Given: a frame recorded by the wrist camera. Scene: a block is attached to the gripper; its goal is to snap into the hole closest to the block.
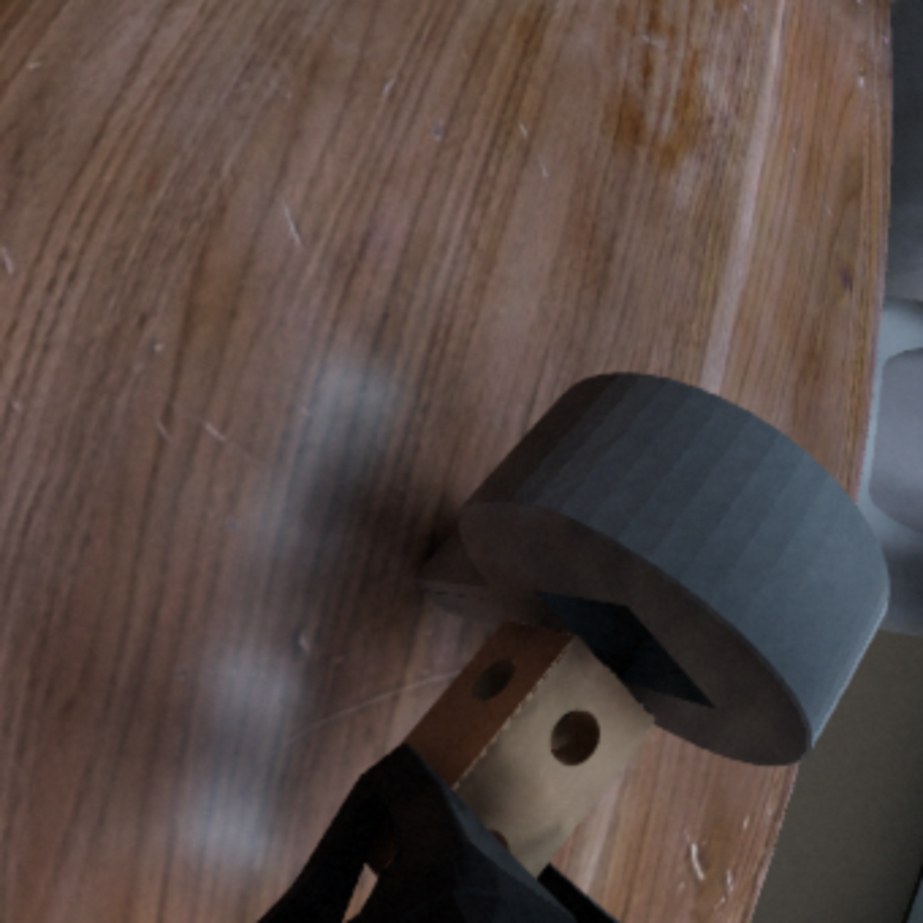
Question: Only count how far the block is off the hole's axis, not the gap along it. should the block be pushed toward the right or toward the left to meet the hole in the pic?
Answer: toward the right

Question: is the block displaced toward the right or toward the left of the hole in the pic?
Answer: toward the left

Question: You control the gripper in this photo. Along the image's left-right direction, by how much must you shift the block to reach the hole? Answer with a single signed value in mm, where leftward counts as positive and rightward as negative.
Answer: -4.7 mm

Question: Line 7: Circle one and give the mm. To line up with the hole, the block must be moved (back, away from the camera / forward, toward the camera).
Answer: Forward, toward the camera, 21.6 mm

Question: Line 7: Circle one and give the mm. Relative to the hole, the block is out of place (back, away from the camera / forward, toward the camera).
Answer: Back, away from the camera, 21.6 mm

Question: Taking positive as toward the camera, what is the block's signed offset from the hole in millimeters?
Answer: -21.6 mm
